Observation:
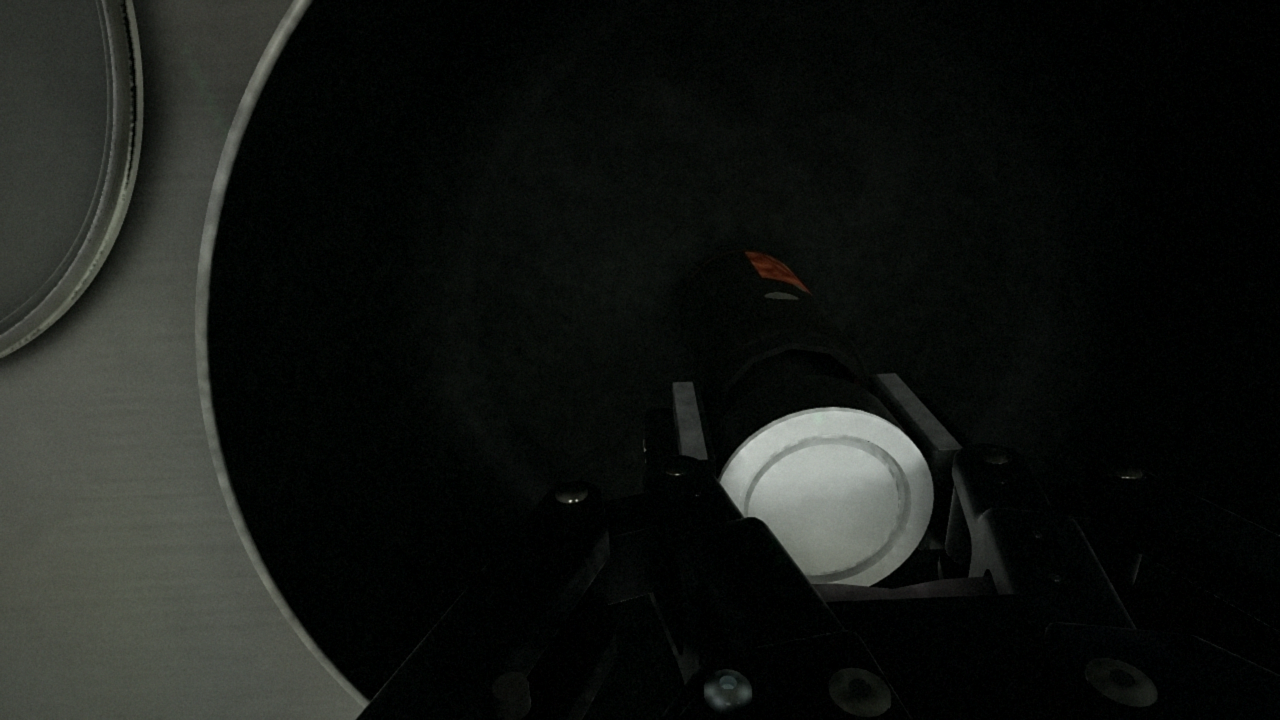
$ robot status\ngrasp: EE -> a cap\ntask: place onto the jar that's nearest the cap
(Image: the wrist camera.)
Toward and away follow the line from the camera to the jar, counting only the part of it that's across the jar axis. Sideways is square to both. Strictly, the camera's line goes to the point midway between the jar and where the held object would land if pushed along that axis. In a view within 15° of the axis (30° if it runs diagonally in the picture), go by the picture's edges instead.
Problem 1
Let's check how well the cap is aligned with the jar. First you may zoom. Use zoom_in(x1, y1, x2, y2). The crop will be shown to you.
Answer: zoom_in(610, 320, 960, 670)
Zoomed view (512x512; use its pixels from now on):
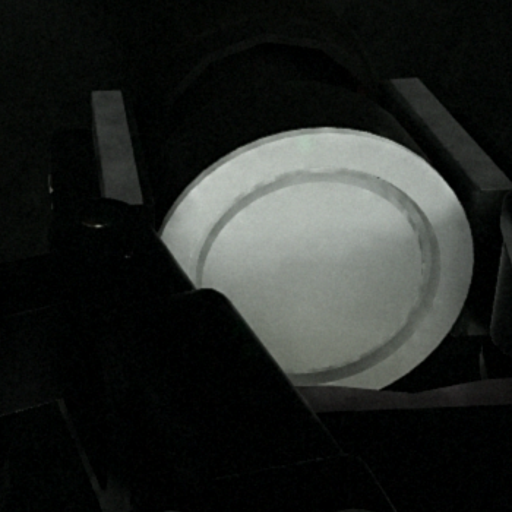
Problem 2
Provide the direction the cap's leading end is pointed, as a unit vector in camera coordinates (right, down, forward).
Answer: [-0.02, -0.36, 0.93]
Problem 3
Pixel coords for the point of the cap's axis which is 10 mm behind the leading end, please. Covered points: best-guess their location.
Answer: (298,251)
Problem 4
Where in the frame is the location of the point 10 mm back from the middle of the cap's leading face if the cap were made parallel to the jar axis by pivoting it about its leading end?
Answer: (298,251)
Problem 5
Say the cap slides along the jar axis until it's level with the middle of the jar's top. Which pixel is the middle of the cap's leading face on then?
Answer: (258,164)
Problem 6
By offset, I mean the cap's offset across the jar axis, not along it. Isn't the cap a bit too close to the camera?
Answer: No
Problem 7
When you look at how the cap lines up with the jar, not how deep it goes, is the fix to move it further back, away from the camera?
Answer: No
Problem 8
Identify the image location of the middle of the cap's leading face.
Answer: (280,213)
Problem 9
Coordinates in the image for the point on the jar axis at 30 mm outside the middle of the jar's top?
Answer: (321,246)
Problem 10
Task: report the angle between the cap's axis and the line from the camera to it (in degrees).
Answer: 33
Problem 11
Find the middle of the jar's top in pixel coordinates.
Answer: (268,140)
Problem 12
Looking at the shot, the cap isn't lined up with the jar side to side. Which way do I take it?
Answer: Right
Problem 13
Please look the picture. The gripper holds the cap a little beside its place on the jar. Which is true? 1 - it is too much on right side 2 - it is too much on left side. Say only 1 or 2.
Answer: 2
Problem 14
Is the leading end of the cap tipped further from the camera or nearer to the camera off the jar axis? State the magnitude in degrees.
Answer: 0 degrees
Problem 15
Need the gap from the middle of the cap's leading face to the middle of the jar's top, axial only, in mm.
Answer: 15
